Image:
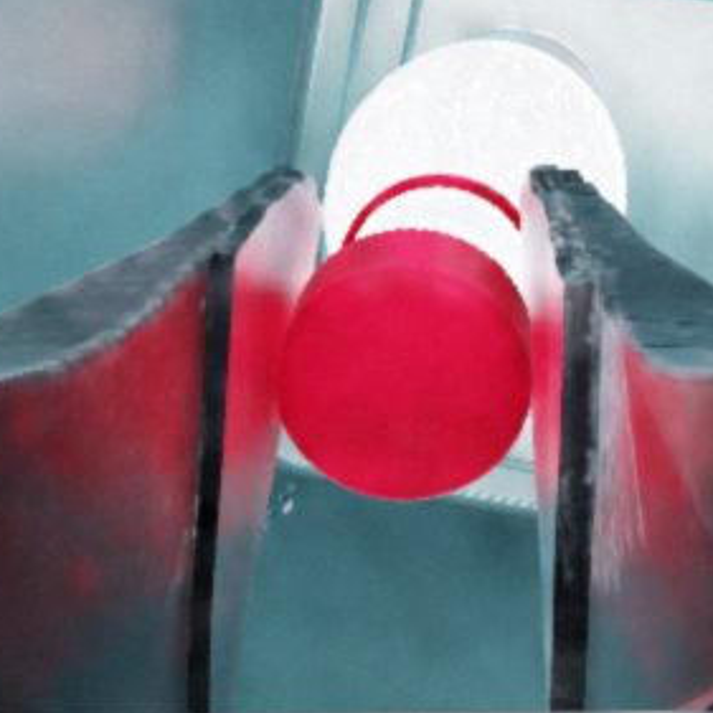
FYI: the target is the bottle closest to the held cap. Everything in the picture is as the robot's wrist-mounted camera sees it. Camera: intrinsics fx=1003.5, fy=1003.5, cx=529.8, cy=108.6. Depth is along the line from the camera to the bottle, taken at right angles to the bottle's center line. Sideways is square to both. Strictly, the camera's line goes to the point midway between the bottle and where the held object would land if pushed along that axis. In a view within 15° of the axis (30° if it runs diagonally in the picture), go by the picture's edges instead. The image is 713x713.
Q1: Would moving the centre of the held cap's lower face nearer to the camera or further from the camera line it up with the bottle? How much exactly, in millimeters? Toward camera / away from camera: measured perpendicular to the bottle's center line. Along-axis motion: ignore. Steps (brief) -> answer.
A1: Leading end at x=412, y=339, bottle at x=427, y=303
Gap along the axis ≈ 7.7 mm
Pushed straight on, it lands at x=421, y=321
Its miss has a component of 18.5 px further from the camera
Scale that way ≈ 6.95 px/mm
Offset = 18.5 / 6.95 = 2.7 mm
=> 2.7 mm nearer
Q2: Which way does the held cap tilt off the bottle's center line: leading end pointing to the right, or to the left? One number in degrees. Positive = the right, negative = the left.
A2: -7
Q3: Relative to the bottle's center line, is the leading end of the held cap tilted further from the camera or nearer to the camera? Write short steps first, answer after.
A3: If it were straight, the held cap would be seen about 21° from end-on
It's seen about 28° from end-on
Its back end leans 28 - 21 = 7° further from the camera, so its leading end points nearer to the camera
=> Nearer
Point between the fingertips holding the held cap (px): x=417, y=144
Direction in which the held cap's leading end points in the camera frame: [-0.02, -0.25, 0.97]
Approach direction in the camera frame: [0.04, -0.11, 0.99]
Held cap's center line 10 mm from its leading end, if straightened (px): x=399, y=366
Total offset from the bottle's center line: 2.7 mm
